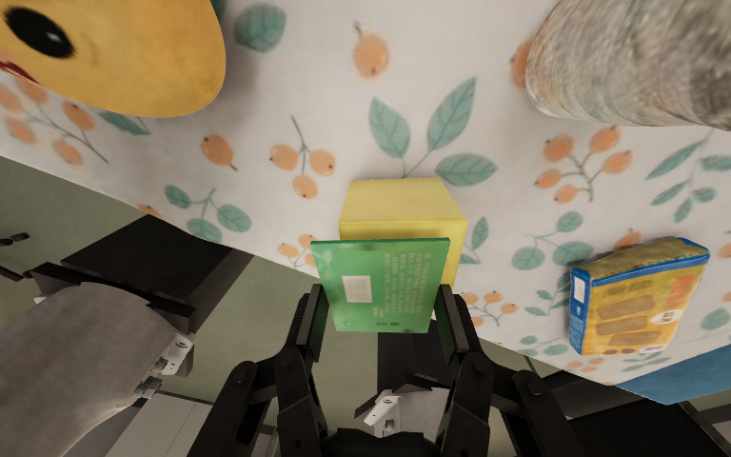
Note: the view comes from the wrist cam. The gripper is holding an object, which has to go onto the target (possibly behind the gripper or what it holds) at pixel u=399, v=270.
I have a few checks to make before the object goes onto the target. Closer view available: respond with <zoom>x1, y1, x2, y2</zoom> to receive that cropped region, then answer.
<zoom>220, 120, 510, 410</zoom>
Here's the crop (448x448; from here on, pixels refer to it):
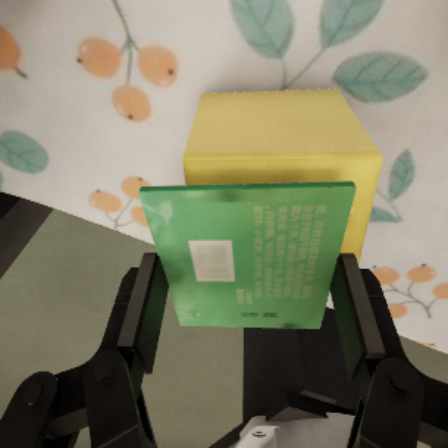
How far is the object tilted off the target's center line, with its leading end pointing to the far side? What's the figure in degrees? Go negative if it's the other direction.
-7
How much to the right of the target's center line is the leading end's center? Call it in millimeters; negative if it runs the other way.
-13.3
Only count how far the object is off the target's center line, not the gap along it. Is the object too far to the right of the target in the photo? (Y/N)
N
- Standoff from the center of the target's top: 8.0 mm
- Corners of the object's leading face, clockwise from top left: (137, 183), (354, 180), (318, 322), (181, 320)
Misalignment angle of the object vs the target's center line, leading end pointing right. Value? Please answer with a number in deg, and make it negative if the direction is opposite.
0
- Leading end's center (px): (246, 267)
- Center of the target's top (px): (277, 232)
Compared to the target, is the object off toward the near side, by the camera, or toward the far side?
Toward the far side, 11.2 mm.
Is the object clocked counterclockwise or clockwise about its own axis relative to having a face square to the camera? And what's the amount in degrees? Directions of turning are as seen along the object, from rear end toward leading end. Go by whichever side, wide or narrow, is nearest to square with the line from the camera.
Counterclockwise, 2°
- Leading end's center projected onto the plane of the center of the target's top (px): (246, 252)
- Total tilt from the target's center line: 7°
